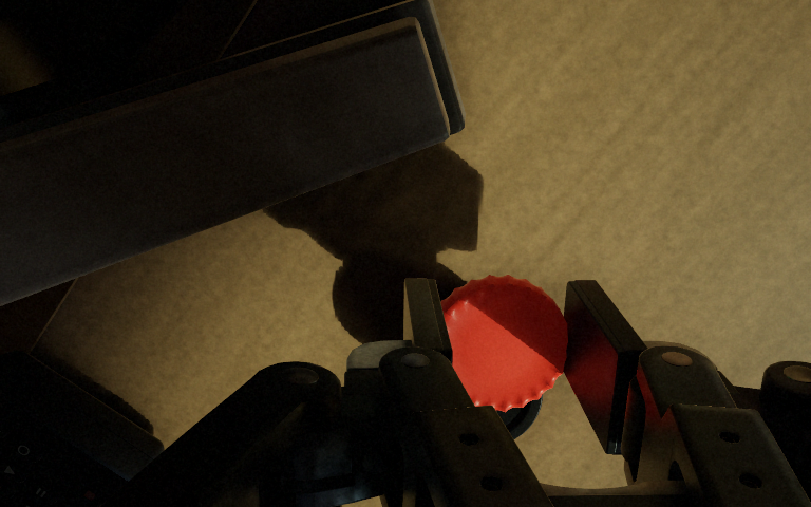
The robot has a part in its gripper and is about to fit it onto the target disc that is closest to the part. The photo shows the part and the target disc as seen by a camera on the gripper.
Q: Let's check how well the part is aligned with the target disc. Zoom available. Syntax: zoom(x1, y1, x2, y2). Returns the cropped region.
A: zoom(280, 120, 660, 500)
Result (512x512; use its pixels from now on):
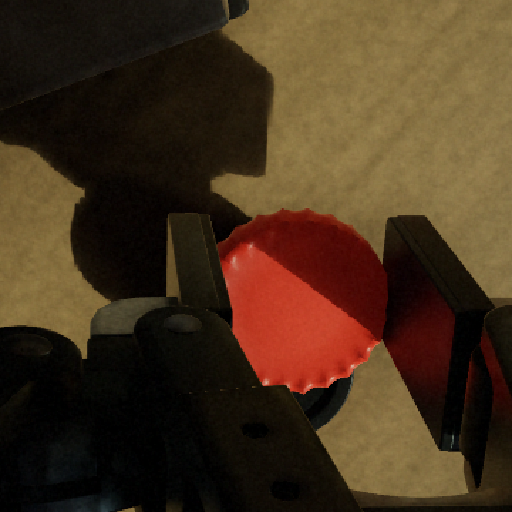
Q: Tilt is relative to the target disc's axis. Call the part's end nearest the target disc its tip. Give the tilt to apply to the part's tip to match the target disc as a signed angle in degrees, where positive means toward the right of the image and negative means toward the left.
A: +8°
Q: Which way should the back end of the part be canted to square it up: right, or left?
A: It should be canted left.
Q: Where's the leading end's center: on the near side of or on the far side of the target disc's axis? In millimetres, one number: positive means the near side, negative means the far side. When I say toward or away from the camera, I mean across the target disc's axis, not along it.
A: 17.9
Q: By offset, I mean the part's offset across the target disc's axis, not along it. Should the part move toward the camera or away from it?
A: away
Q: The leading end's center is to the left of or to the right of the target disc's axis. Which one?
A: right
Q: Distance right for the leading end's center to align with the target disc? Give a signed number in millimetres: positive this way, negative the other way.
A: -4.7
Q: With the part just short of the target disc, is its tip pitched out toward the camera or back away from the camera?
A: Back away from the camera
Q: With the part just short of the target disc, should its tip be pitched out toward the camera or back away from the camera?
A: Out toward the camera
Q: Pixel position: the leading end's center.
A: (289, 293)
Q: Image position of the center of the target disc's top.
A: (265, 371)
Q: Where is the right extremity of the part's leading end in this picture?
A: (382, 286)
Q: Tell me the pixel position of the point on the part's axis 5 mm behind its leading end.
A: (294, 307)
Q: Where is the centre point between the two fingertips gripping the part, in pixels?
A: (291, 268)
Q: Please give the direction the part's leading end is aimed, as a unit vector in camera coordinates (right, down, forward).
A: [-0.05, -0.34, 0.94]
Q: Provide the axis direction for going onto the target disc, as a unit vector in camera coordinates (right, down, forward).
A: [0.08, -0.37, 0.92]
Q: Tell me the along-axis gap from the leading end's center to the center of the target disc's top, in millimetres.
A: 4.2
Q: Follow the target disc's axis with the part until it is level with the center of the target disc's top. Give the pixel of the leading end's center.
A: (289, 282)
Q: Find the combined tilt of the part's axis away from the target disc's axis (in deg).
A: 8
